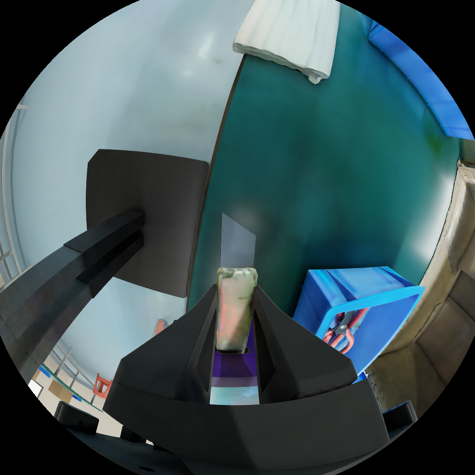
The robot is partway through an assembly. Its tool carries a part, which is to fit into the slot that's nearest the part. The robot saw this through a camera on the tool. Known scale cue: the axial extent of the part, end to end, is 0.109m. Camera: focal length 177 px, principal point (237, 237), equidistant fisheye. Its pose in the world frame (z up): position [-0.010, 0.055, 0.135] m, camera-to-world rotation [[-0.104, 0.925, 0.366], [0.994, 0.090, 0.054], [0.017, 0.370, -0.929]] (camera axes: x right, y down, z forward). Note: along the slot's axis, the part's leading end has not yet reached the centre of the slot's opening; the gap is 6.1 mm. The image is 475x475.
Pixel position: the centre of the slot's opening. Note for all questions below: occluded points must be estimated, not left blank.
(233, 350)

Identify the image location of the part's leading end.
(230, 347)

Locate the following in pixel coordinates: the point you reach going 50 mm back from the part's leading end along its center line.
(234, 305)

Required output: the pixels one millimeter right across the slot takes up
1.2

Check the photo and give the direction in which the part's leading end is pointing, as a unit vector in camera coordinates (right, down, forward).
[-0.07, 0.94, 0.34]

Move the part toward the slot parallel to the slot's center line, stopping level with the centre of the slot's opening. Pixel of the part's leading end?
(230, 351)

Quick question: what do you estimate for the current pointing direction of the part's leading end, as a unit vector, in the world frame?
[1.00, 0.03, 0.02]

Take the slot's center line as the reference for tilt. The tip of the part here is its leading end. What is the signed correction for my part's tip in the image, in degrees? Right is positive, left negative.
-2°

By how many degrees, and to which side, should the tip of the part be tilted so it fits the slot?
2° to the left

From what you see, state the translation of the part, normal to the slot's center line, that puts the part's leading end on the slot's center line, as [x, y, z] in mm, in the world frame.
[0.0, 2.9, -1.4]

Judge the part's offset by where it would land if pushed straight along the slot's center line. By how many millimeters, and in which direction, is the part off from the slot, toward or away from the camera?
1.8 mm toward the camera

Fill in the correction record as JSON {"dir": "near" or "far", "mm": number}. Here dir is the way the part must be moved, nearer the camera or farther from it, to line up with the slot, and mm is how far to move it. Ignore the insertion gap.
{"dir": "far", "mm": 1.8}

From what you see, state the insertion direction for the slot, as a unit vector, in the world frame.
[1.00, 0.01, 0.00]

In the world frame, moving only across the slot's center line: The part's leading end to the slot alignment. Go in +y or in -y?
+y

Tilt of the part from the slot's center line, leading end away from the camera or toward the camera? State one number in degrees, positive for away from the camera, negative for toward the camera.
-1
